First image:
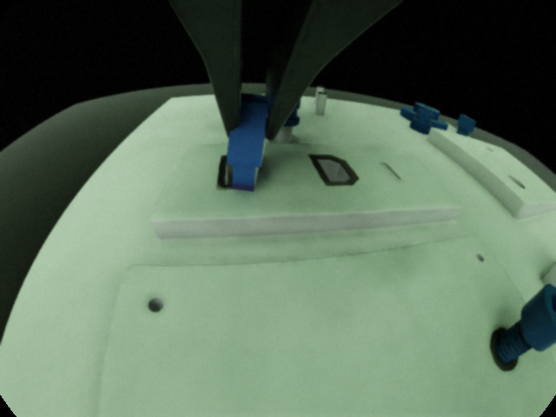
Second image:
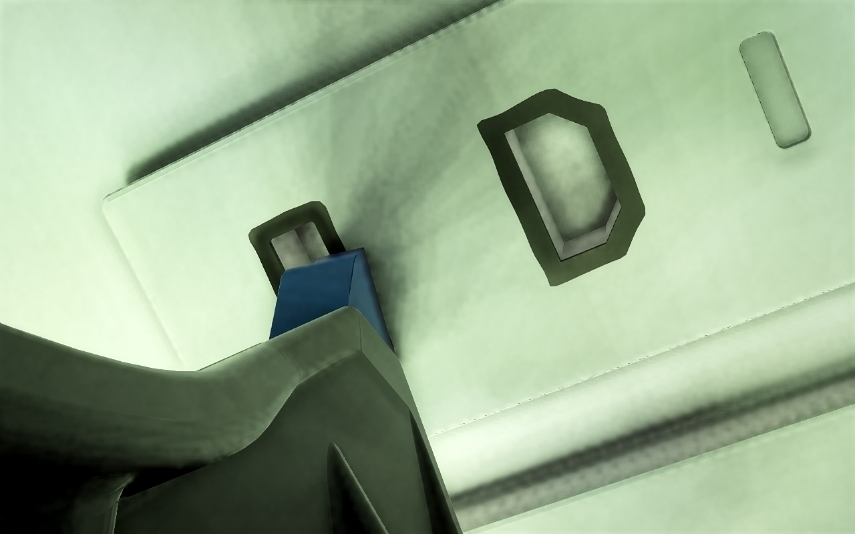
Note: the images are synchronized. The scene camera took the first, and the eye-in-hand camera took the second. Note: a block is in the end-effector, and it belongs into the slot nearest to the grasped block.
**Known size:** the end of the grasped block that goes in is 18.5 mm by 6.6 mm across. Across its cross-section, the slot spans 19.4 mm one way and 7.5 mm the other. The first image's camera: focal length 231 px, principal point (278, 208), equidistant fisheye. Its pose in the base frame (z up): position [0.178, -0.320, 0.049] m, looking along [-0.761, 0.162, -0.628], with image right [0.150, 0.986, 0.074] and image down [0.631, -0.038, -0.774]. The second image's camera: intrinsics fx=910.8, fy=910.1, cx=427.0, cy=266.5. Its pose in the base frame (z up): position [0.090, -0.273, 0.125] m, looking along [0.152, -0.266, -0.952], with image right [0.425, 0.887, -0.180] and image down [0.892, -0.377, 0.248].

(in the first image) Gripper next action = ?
Swing the block's rear end 3 deg left and 3 deg farther from the camera, pivoting on its leading end. Twist it 11 deg counterclockwise, as seen from its rear end. Move the block 4.0 mm left and 4.8 mm farther from the camera. Then guide it straight in.
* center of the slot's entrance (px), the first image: (235, 169)
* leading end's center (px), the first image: (247, 174)
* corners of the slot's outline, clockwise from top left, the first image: (226, 157), (245, 157), (247, 184), (224, 185)
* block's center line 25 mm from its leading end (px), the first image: (253, 101)
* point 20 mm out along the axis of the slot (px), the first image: (235, 115)
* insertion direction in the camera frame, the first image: [-0.07, 0.77, 0.63]
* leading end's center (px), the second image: (359, 315)
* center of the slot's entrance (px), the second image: (321, 293)
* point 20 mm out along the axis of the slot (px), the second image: (271, 340)
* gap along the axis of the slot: 0.9 mm
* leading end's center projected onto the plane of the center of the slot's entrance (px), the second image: (360, 313)
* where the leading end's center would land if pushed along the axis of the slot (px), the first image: (247, 176)
